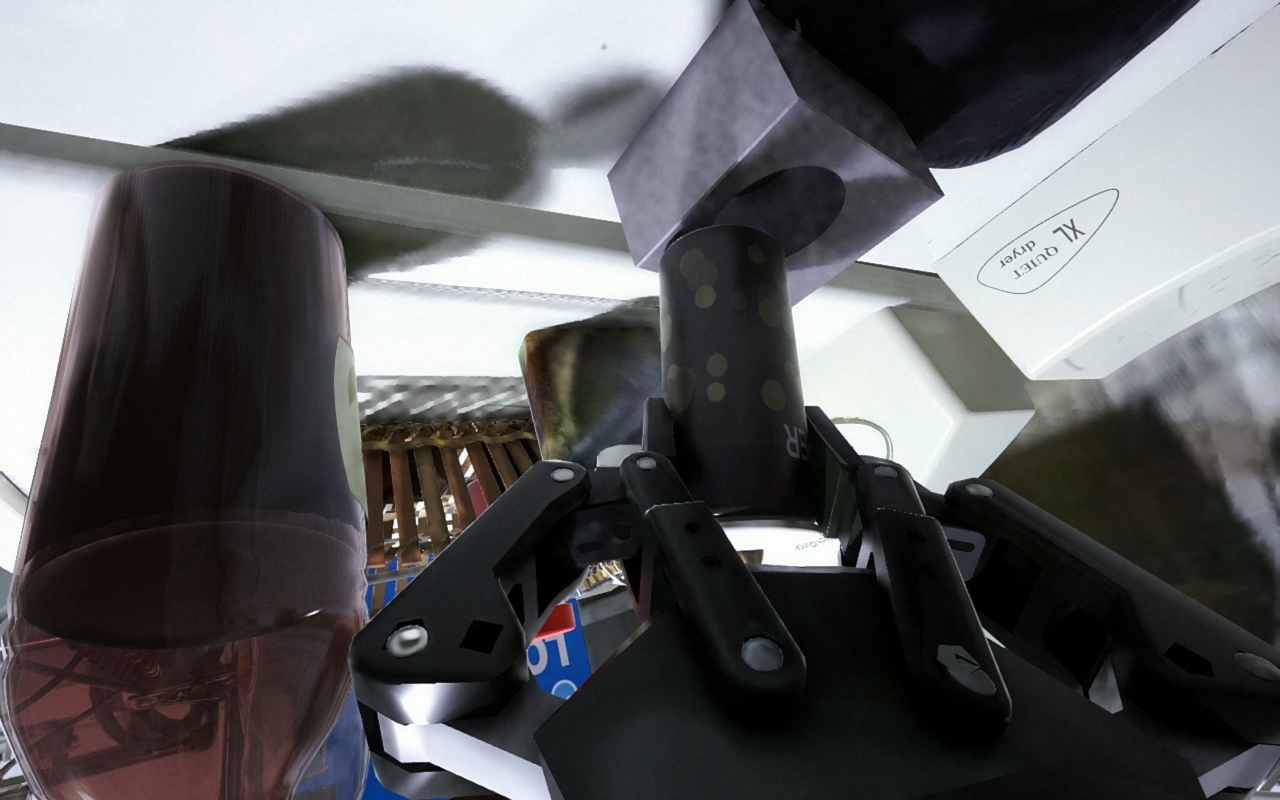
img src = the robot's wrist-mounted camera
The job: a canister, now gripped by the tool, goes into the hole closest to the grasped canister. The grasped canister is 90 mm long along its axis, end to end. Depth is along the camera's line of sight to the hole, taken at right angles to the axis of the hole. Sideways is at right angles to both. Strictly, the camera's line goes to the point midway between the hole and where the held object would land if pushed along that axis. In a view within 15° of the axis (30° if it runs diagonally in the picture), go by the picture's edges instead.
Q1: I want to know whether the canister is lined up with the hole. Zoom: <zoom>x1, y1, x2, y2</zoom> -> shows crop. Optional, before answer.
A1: <zoom>340, 0, 1000, 660</zoom>
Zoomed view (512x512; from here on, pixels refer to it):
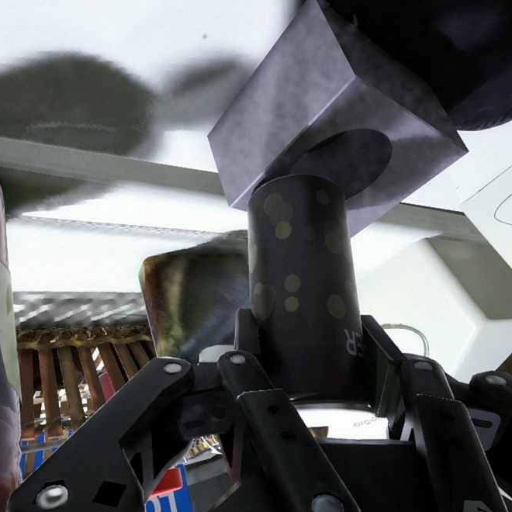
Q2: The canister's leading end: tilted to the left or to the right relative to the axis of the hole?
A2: right
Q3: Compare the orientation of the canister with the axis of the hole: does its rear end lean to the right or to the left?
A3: left
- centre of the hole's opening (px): [338, 171]
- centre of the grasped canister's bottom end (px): [294, 202]
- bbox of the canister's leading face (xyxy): [248, 171, 342, 227]
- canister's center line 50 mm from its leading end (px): [306, 313]
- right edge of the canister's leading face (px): [342, 189]
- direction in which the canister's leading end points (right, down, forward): [-0.04, -0.93, 0.35]
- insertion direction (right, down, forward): [-0.25, -0.89, 0.38]
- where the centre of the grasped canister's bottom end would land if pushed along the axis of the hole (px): [290, 191]
